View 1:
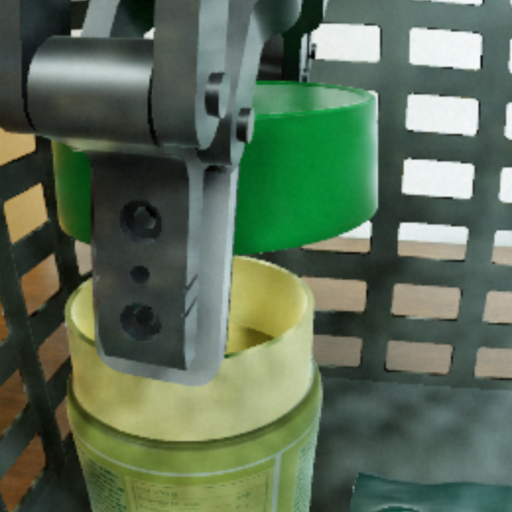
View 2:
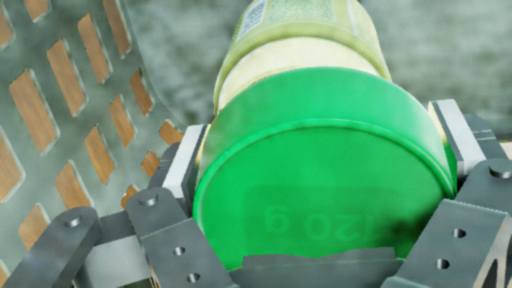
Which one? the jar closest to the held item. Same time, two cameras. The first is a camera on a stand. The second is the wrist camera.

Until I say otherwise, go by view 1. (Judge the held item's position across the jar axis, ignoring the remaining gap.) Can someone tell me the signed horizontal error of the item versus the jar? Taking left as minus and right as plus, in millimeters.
+7.5 mm

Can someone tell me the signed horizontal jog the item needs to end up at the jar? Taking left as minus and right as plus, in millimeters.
-7.5 mm

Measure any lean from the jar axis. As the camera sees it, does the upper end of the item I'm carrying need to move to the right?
Yes

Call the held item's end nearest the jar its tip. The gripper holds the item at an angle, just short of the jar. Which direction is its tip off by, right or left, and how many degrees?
Right, 1.6 degrees

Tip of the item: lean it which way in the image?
Left

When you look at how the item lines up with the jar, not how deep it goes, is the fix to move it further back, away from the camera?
Yes

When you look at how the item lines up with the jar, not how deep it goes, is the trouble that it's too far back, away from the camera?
No
